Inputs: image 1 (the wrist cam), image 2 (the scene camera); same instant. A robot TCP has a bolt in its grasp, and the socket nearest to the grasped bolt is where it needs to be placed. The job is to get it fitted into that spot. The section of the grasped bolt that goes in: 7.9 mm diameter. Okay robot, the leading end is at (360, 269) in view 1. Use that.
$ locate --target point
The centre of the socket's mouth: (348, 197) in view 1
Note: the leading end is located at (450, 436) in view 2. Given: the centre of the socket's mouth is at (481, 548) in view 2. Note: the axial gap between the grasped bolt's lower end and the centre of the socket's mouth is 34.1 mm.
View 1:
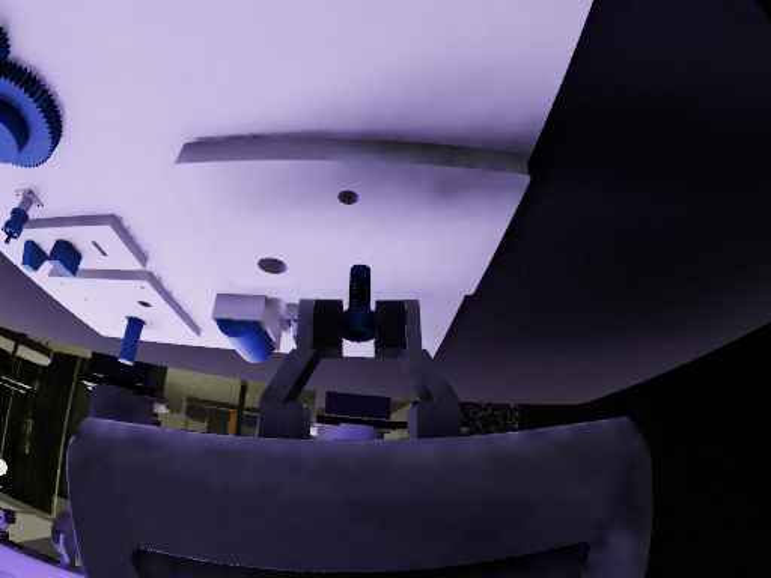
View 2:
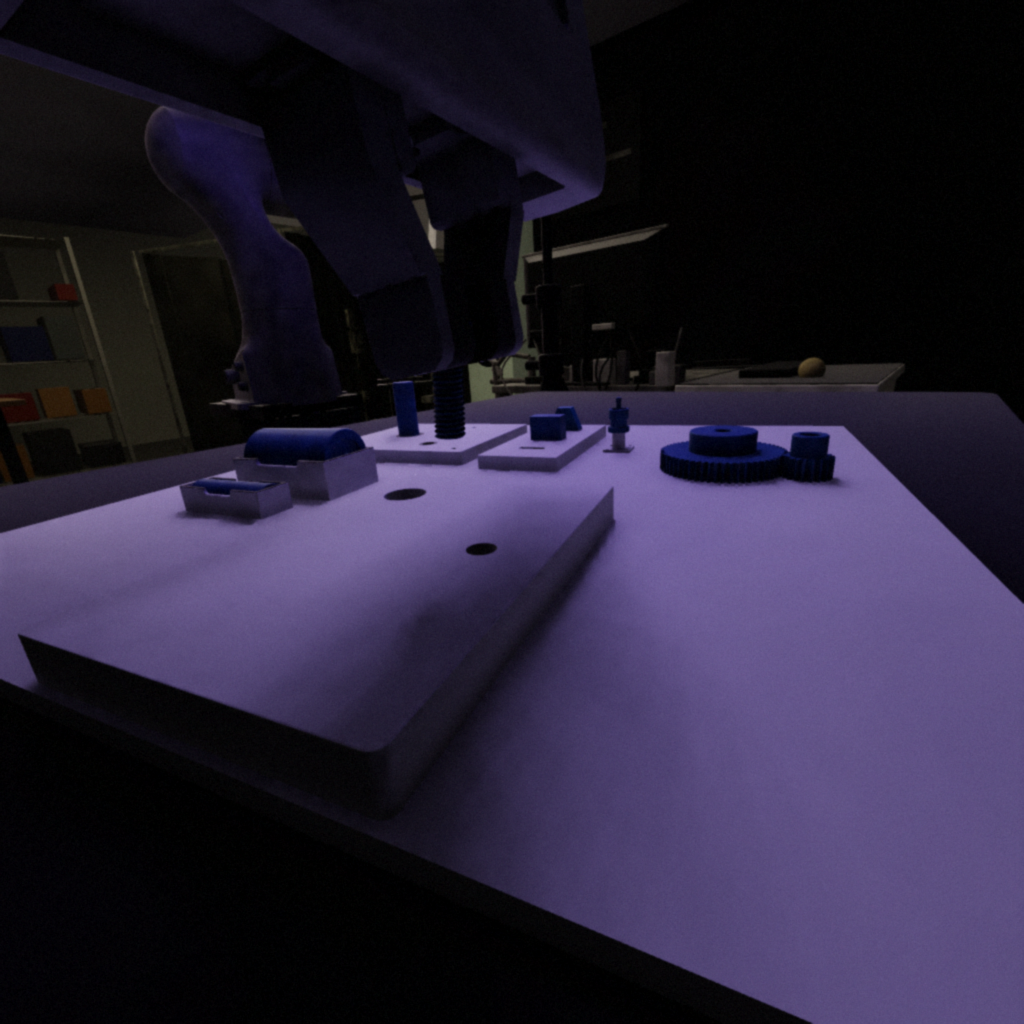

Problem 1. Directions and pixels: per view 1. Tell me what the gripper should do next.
Swing the bolt's rear end 5° further from the camera, pivoting on its leading end. Move the bolt 0.0071 m to the left and 0.0019 m nearer to the camera. Then slide it straight in.
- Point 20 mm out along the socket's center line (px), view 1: (344, 235)
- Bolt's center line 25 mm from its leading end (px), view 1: (358, 327)
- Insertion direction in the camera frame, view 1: [0.02, -0.88, 0.48]
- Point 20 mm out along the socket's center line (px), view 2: (475, 482)
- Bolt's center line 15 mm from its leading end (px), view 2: (448, 376)
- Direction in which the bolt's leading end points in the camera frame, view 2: [-0.01, 0.93, 0.37]
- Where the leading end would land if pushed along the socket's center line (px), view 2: (462, 557)
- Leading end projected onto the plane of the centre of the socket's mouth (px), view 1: (364, 202)
